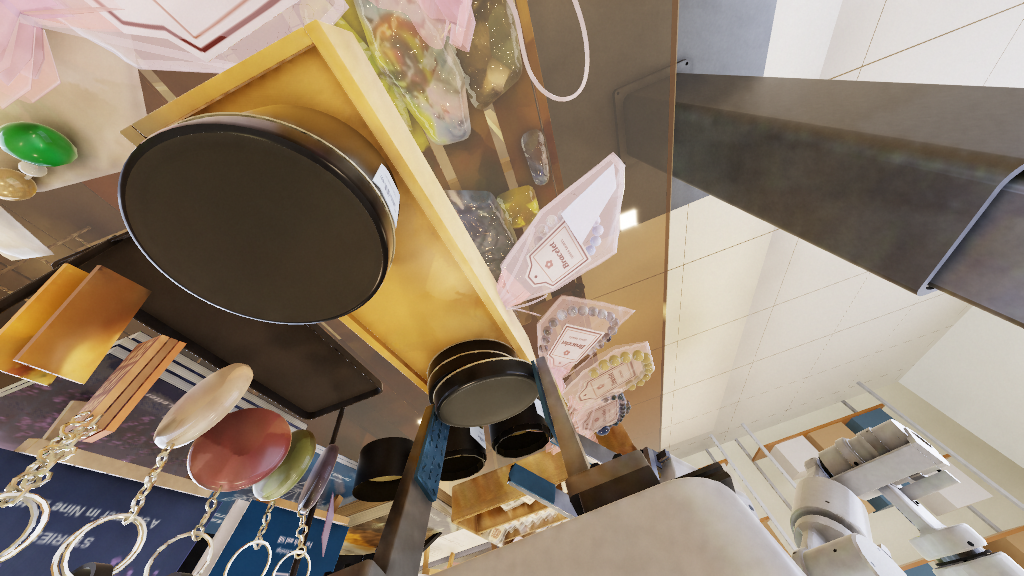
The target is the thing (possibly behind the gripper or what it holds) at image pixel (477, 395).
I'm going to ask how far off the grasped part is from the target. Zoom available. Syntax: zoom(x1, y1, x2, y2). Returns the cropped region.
zoom(360, 250, 570, 460)
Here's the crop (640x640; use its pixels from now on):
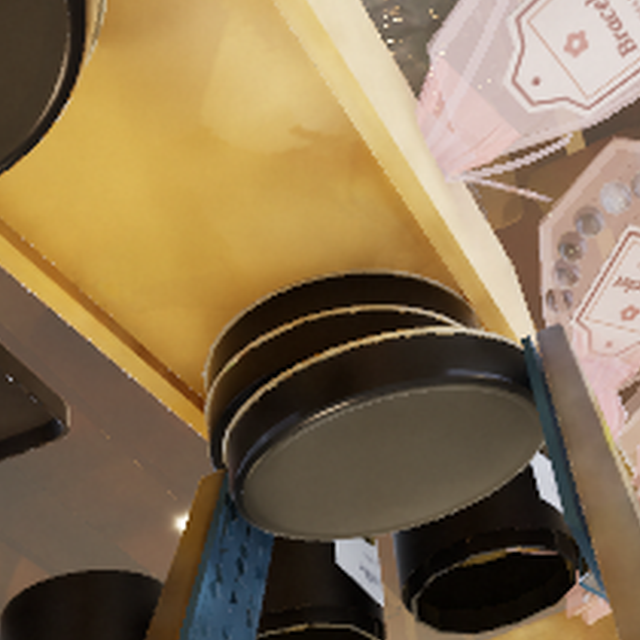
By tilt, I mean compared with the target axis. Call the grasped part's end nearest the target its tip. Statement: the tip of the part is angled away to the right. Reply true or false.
false
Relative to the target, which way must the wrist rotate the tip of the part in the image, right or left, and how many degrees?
Right, 3.3 degrees
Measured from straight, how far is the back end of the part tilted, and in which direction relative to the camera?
7.0°, away from the camera
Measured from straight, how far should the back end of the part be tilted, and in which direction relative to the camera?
7.0°, toward the camera
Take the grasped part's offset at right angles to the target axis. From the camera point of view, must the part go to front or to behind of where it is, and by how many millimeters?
To behind, 16.0 mm
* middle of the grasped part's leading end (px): (388, 421)
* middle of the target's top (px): (359, 441)
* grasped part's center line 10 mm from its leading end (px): (398, 466)
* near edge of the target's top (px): (344, 349)
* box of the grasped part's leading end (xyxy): [223, 326, 541, 500]
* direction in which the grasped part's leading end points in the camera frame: [-0.26, -0.68, 0.69]
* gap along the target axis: 7.0 mm
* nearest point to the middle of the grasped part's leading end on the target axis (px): (362, 470)
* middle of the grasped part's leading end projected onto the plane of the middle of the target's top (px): (384, 393)
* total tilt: 7.7 degrees
